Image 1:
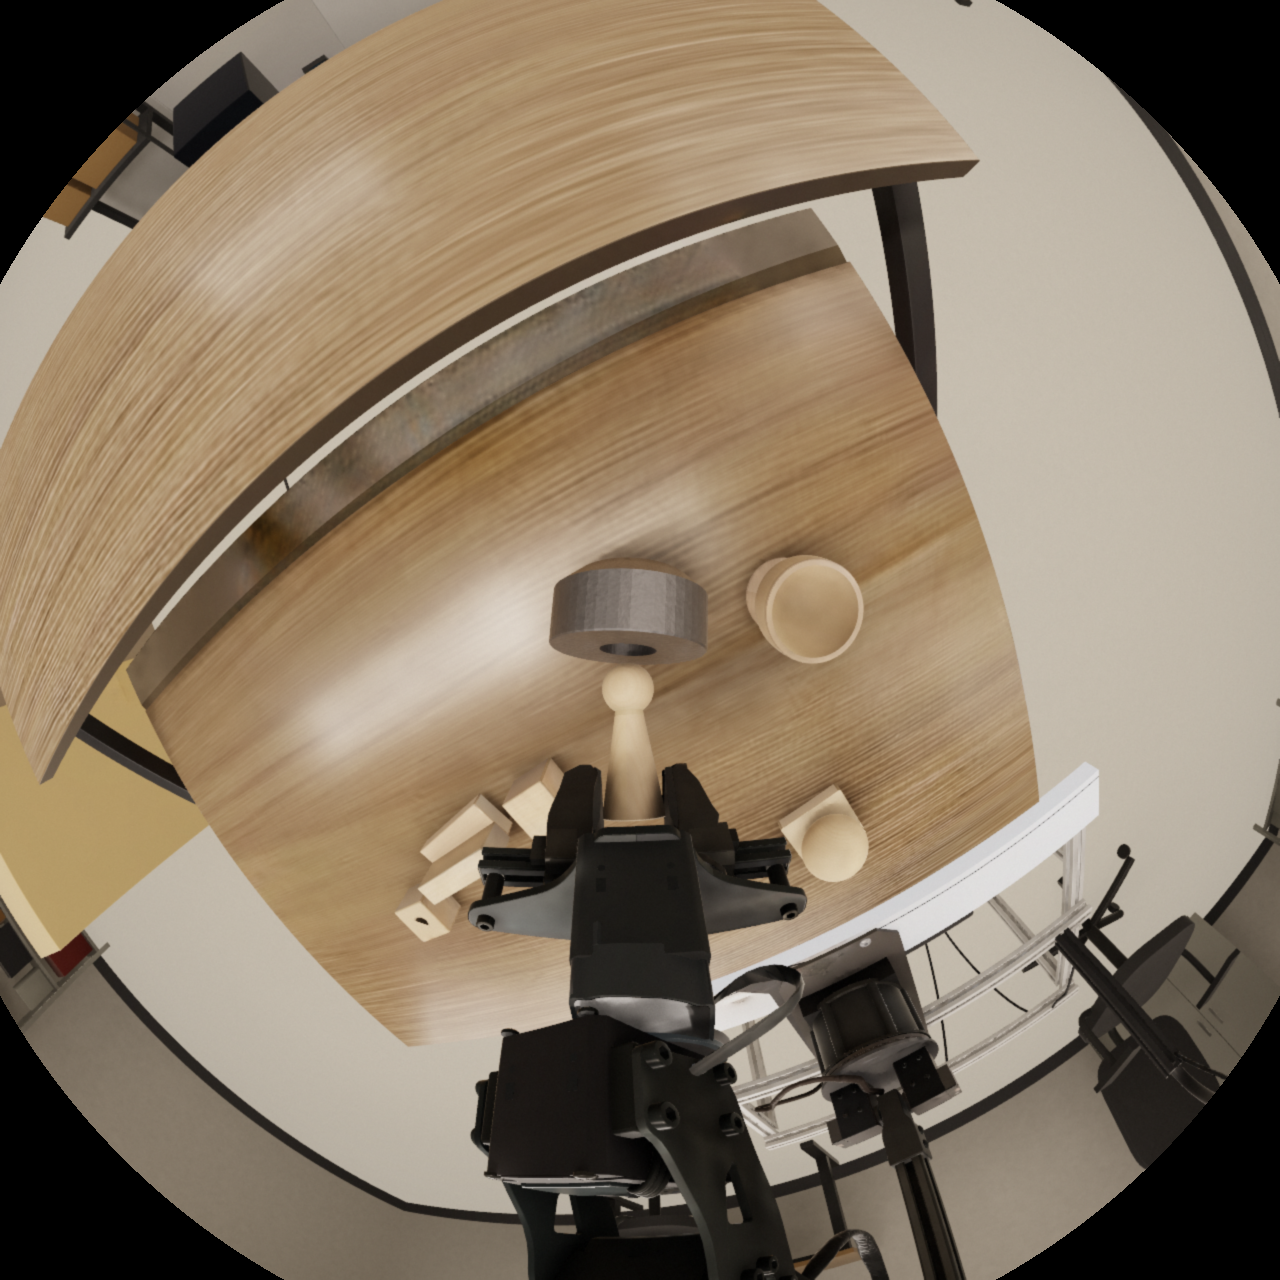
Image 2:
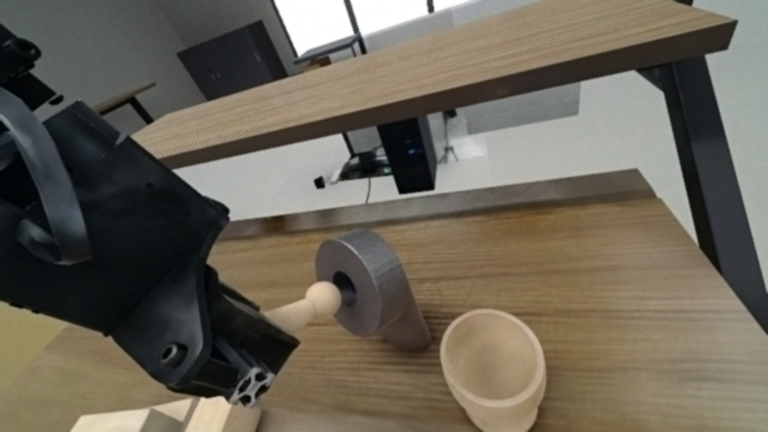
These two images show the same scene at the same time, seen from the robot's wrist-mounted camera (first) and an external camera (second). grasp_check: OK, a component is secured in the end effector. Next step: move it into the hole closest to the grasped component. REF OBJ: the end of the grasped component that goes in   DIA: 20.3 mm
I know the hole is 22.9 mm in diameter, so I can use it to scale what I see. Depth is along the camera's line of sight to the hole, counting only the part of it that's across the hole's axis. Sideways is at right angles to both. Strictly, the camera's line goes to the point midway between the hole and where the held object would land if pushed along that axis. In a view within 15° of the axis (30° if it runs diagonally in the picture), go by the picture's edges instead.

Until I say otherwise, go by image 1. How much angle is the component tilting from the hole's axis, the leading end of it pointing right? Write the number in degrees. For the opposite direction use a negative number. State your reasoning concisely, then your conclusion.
Leading end at [626, 663]
50 mm back along its center line: [632, 790]
If it were straight, that would be at [620, 790]
The difference has a component of 12.4 px right
At about 2.61 px/mm, that's 12.4 / 2.61 = 4.8 mm
Its rear end leans asin(4.8 / 50) = 6° that way, so its leading end points left
Answer: -6
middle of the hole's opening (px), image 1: [627, 650]
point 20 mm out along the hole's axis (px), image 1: [625, 699]
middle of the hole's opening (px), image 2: [344, 288]
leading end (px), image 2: [336, 291]
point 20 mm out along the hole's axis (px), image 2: [316, 303]
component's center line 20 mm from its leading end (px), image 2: [309, 308]
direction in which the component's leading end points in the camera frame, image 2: [0.63, -0.26, 0.73]
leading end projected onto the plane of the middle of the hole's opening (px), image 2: [344, 288]
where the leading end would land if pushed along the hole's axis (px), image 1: [627, 649]
